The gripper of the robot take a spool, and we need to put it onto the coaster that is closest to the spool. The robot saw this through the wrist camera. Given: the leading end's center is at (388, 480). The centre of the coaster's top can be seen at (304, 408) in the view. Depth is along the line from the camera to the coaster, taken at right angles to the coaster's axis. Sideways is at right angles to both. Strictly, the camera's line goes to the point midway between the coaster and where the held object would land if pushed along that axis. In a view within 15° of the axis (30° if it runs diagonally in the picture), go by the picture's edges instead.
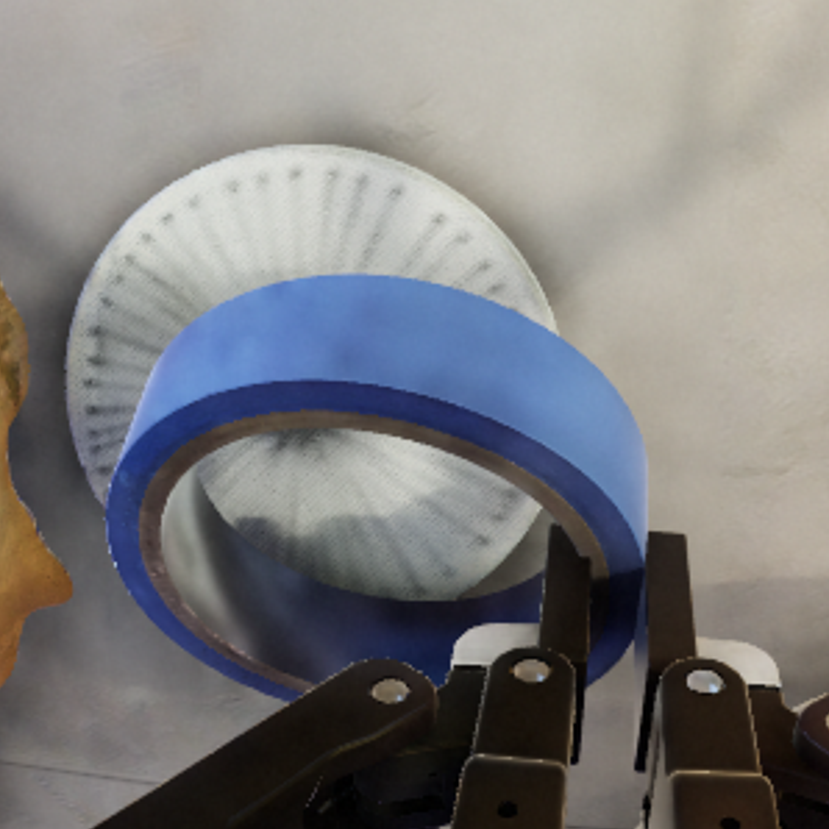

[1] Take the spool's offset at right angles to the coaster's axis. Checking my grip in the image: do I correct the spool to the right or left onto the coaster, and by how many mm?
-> Left, 20 mm

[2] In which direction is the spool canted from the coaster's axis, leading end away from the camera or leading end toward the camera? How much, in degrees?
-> 24.5 deg toward

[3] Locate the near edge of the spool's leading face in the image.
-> (504, 303)

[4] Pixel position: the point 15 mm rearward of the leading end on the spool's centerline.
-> (375, 545)

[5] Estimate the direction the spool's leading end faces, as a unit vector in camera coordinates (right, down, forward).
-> [0.09, -0.81, 0.58]

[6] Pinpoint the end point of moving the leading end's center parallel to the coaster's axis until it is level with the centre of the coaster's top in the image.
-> (402, 438)

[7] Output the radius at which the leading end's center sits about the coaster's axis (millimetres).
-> 21
